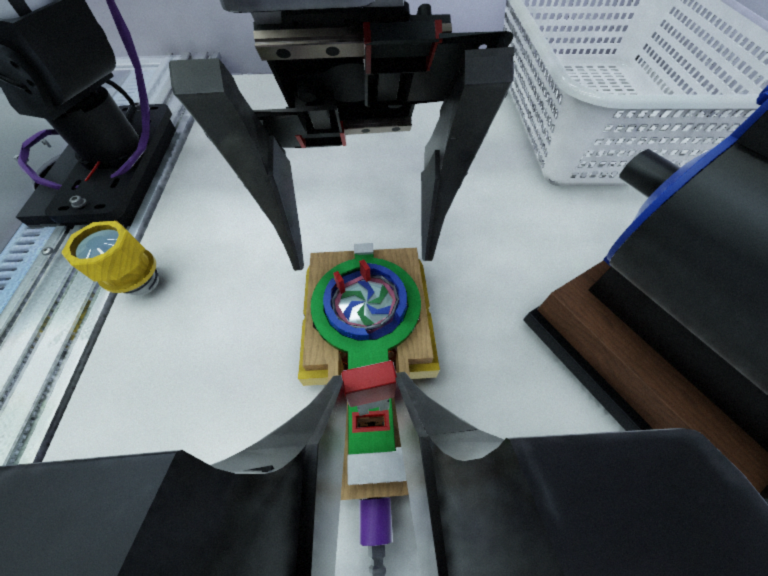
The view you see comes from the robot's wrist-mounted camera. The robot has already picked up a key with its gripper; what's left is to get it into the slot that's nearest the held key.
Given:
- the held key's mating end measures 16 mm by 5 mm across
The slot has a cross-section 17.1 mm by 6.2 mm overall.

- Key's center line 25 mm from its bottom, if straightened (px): [372, 398]
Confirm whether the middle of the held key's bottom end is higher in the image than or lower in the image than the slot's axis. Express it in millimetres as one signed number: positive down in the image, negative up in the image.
-0.2
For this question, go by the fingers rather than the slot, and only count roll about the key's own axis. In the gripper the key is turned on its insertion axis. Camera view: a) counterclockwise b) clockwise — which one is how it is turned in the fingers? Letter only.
a
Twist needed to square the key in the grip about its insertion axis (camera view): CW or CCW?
CW
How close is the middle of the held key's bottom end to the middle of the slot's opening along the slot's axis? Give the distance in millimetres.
Unclear from nearly end-on: about 15 to 38 mm. A side view would help.
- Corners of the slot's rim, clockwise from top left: [356, 416], [384, 414], [385, 425], [356, 427]
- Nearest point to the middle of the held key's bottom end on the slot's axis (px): [368, 410]
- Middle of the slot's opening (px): [370, 421]
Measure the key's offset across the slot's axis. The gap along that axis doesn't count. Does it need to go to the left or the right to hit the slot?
left
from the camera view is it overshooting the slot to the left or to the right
to the right
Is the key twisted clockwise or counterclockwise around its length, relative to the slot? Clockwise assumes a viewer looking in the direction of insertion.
Counterclockwise
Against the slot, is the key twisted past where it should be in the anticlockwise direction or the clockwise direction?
anticlockwise
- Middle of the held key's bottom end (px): [373, 409]
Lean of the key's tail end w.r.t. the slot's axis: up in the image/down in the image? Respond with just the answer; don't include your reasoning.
Up
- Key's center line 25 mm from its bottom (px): [372, 395]
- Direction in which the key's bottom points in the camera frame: [0.01, 0.57, 0.82]
